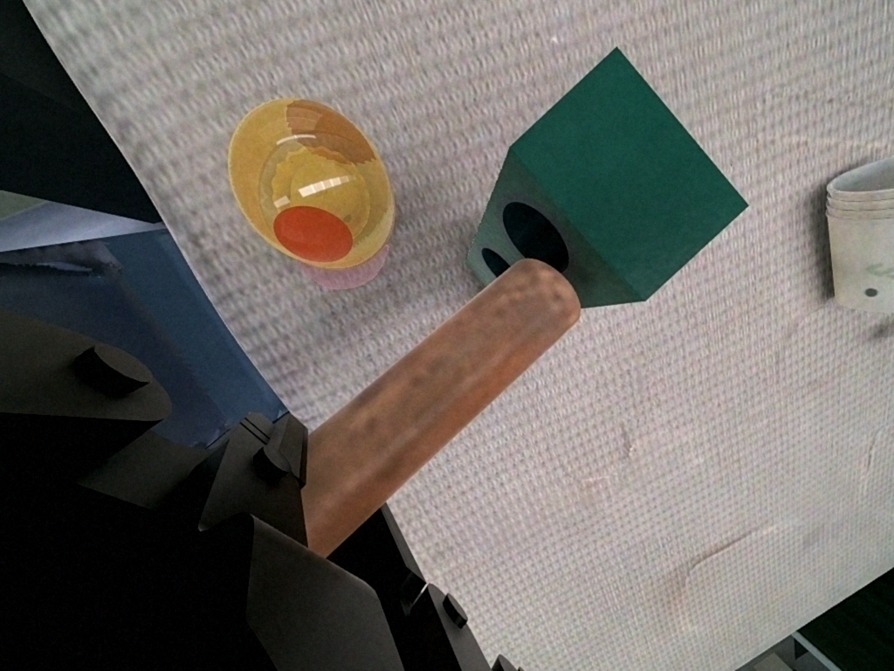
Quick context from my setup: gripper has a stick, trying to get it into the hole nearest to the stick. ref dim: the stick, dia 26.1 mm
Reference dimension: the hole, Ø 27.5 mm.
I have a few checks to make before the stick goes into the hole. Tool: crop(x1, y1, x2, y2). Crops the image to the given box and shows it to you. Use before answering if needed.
crop(270, 80, 690, 500)
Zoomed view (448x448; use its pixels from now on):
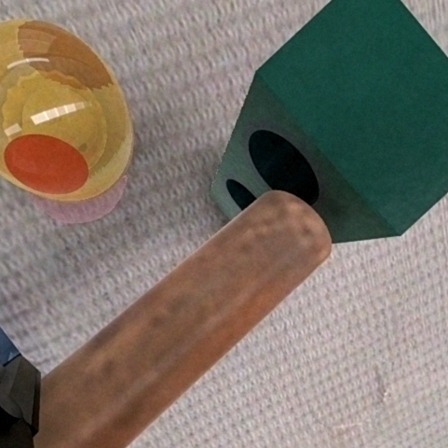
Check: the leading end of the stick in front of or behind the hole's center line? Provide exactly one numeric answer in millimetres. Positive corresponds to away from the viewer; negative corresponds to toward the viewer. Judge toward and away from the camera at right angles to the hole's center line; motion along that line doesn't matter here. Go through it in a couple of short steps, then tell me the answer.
Leading end at (293, 227), hole at (281, 171)
Gap along the axis ≈ 9.5 mm
Pushed straight in, it lands at (317, 205)
Its miss has a component of 1.9 px toward the viewer
Scale that way ≈ 1.66 px/mm
Offset = 1.9 / 1.66 = 1.1 mm
So: -1.1
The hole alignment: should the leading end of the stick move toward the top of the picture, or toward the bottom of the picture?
Up
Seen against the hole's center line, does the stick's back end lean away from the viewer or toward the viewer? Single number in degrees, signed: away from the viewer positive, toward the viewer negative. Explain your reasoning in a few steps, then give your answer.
If it were straight, the stick would be seen about 70° from end-on
It's seen about 59° from end-on
Its back end leans 70 - 59 = 11° toward the viewer, so its leading end points away from the viewer
So: -11
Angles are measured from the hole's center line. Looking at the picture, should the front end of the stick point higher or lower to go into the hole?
higher
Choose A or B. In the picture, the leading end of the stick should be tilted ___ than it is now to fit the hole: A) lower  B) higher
B
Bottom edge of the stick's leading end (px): (323, 261)
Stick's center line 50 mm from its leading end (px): (161, 343)
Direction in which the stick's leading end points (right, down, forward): [0.75, -0.64, 0.16]
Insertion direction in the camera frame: [0.73, -0.68, -0.01]
